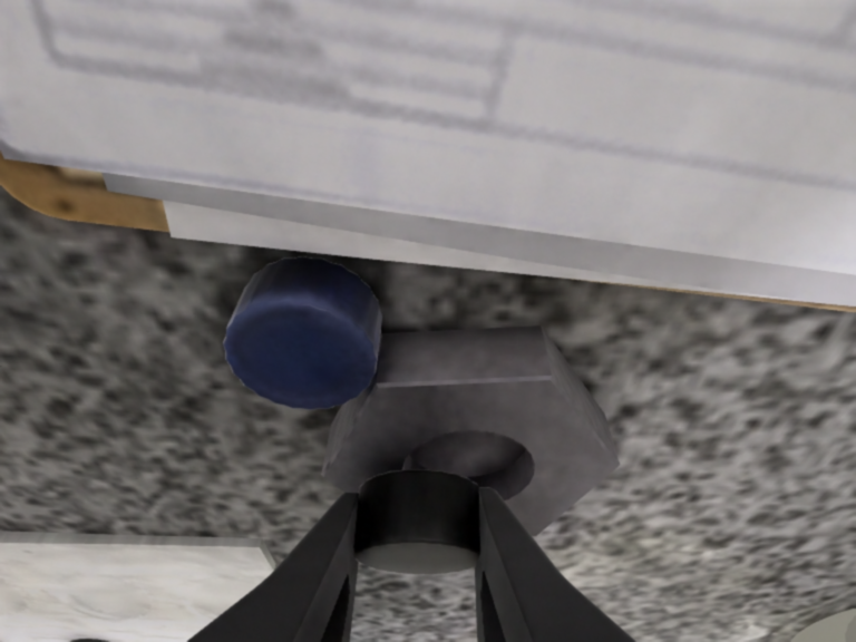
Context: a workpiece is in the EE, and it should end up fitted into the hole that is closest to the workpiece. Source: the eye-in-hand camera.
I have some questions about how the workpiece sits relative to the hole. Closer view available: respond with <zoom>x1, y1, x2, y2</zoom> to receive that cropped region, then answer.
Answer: <zoom>240, 292, 590, 642</zoom>
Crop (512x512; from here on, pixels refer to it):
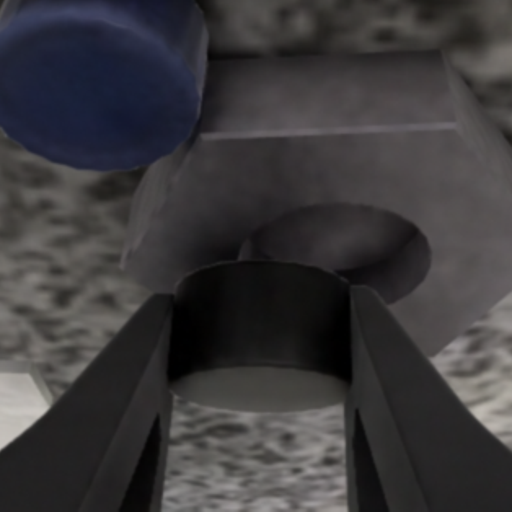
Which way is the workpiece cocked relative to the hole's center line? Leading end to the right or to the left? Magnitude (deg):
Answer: Right, 1°
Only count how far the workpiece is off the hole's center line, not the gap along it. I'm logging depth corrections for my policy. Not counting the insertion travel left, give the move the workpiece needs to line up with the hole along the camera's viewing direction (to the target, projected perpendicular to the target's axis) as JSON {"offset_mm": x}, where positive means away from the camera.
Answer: {"offset_mm": -1.3}
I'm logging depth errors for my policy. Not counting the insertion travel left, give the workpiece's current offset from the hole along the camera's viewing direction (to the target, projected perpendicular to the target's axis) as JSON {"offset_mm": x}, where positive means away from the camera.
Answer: {"offset_mm": 1.3}
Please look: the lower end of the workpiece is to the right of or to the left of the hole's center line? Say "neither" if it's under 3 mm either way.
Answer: Left
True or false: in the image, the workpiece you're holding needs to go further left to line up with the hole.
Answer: False
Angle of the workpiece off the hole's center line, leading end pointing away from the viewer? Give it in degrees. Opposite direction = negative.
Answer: -13
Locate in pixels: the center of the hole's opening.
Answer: (334, 263)
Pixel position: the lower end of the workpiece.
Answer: (264, 291)
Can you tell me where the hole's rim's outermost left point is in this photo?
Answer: (237, 263)
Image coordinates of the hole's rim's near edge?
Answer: (336, 201)
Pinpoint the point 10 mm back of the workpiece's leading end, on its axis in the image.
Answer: (262, 367)
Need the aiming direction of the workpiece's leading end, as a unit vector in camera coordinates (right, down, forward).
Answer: [0.02, -0.80, 0.60]
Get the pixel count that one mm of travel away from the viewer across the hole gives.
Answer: 4.3
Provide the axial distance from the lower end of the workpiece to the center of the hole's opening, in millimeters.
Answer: 3.6 mm
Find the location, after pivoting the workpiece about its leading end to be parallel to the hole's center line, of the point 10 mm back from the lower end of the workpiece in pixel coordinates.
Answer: (262, 360)
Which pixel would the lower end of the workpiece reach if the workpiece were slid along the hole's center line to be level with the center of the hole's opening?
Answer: (265, 269)
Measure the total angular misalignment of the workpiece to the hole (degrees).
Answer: 13°
